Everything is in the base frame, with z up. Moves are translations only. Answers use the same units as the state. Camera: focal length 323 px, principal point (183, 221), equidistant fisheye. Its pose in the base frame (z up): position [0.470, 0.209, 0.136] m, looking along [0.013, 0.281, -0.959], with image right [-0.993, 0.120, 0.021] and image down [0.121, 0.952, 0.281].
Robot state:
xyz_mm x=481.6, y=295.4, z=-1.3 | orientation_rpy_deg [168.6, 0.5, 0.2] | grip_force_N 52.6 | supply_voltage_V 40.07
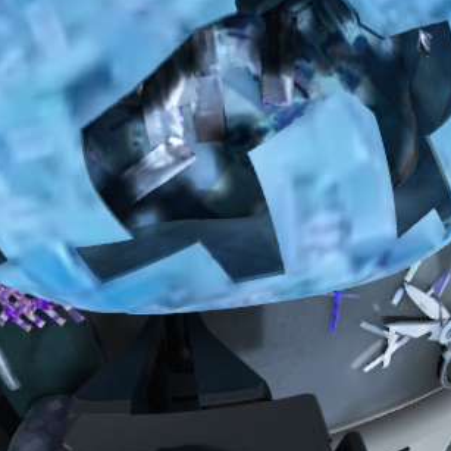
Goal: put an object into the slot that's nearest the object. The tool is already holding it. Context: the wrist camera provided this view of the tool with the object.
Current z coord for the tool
-1.3
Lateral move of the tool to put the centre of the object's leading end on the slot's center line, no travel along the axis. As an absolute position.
x=481.0, y=295.4, z=9.0
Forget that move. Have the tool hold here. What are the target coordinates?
x=481.6, y=295.4, z=-1.3
